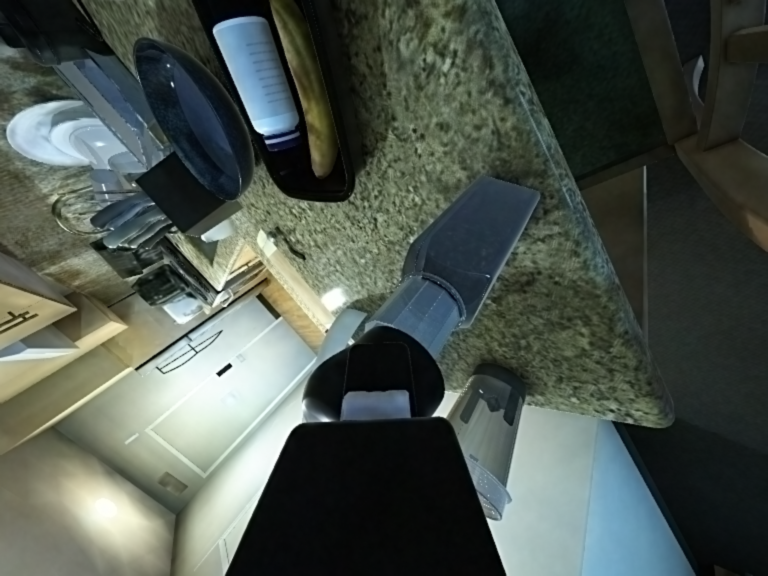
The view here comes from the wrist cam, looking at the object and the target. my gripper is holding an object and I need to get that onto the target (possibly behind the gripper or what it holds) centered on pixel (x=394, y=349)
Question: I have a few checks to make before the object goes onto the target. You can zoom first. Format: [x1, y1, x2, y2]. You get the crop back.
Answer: [330, 290, 520, 480]
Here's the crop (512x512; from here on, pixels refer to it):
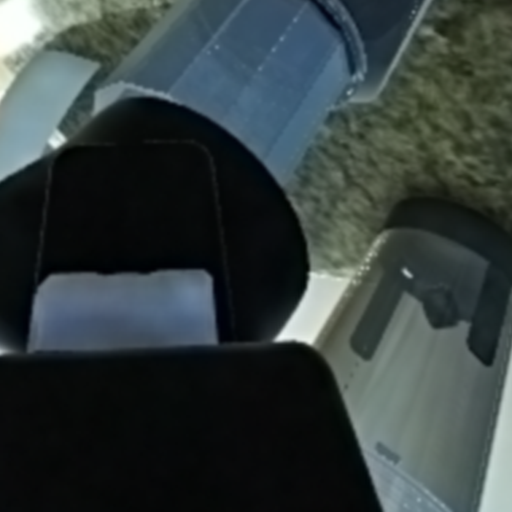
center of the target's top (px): [174, 160]
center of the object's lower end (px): [185, 213]
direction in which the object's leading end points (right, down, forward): [0.60, -0.39, 0.70]
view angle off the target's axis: 64.4°
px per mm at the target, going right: 5.2
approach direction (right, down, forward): [0.57, -0.60, 0.56]
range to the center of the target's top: 13.9 cm
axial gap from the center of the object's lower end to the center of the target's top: 10.6 mm
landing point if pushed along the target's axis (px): [217, 168]
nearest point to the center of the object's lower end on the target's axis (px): [143, 202]
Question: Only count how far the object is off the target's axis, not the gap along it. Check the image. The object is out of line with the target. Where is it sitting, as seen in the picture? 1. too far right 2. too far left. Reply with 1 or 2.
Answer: 1
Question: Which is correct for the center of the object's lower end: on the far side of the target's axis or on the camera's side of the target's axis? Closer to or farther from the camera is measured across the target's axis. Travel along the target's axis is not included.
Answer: camera's side
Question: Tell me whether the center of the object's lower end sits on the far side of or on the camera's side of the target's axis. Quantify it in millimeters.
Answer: 8.2 mm to the camera's side
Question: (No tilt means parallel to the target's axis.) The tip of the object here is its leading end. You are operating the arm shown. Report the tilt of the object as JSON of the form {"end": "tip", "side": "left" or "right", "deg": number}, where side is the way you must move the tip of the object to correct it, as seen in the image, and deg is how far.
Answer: {"end": "tip", "side": "left", "deg": 6.5}
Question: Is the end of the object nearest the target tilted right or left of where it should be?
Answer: right
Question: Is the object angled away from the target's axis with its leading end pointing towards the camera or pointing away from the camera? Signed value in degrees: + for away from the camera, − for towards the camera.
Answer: 12.7
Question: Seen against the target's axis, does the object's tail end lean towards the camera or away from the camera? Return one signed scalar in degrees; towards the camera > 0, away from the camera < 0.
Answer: 12.7
